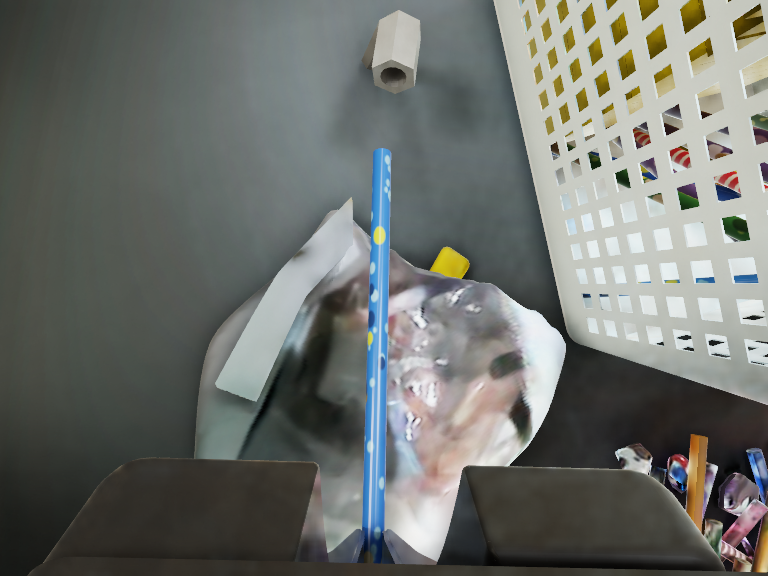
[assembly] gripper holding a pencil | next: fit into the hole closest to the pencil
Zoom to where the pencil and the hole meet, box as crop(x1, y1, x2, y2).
crop(260, 30, 460, 230)
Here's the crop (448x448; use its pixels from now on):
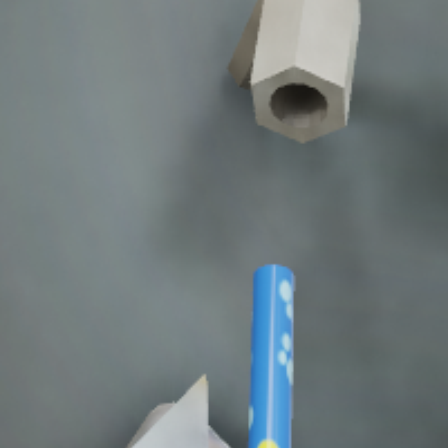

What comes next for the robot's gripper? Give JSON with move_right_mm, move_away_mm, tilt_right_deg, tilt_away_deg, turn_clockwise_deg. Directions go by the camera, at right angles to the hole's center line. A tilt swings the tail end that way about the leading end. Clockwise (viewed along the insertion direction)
{"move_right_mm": 0.1, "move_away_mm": -0.7, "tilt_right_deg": -6, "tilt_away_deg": -1, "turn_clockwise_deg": 0}
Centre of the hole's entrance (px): [299, 106]
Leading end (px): [273, 275]
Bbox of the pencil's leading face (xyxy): [253, 263, 293, 286]
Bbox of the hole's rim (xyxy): [269, 83, 328, 127]
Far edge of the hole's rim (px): [295, 127]
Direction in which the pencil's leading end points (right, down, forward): [0.02, -0.96, 0.29]
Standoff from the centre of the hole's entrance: 35 mm
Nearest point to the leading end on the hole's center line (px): [274, 272]
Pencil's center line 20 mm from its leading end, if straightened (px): [258, 378]
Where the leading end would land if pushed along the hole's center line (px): [297, 109]
